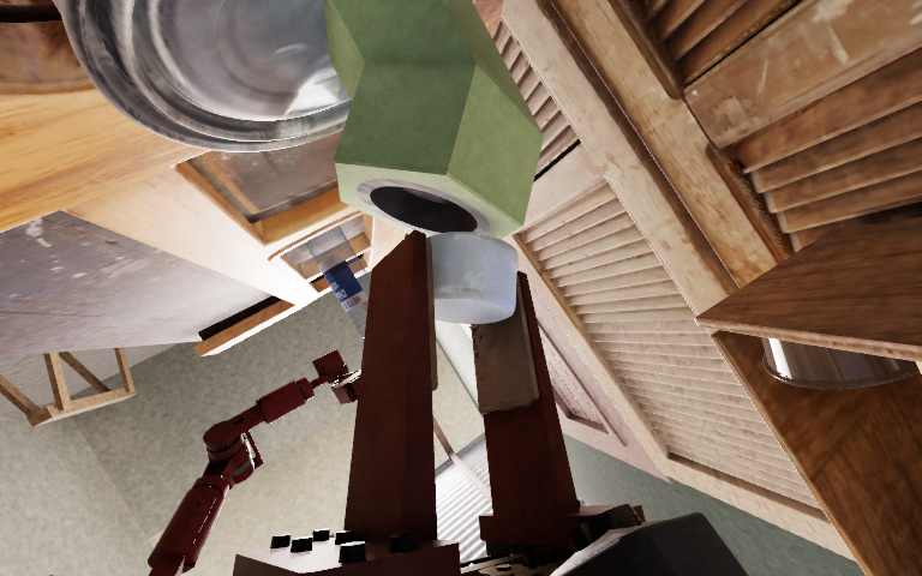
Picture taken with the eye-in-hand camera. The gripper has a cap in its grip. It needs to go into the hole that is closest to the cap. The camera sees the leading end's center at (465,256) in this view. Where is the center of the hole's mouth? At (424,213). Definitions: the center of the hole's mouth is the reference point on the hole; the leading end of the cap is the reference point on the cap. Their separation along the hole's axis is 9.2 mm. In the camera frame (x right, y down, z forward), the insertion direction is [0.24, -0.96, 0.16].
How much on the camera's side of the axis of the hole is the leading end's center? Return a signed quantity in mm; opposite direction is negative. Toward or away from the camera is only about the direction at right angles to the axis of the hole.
-1.0
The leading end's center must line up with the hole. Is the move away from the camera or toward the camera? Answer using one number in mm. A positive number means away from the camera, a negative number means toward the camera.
-1.0
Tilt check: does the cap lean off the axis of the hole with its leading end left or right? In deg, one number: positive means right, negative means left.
-9
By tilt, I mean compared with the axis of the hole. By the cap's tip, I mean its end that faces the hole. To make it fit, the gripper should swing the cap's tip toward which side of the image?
Right
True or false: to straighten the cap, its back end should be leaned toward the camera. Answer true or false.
false
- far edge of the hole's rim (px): (423,228)
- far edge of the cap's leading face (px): (459,274)
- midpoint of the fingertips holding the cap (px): (452,274)
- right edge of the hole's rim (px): (476,227)
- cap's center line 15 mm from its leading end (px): (462,304)
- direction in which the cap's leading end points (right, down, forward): [0.06, -0.94, 0.33]
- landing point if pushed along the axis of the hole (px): (473,227)
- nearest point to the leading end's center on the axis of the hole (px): (416,241)
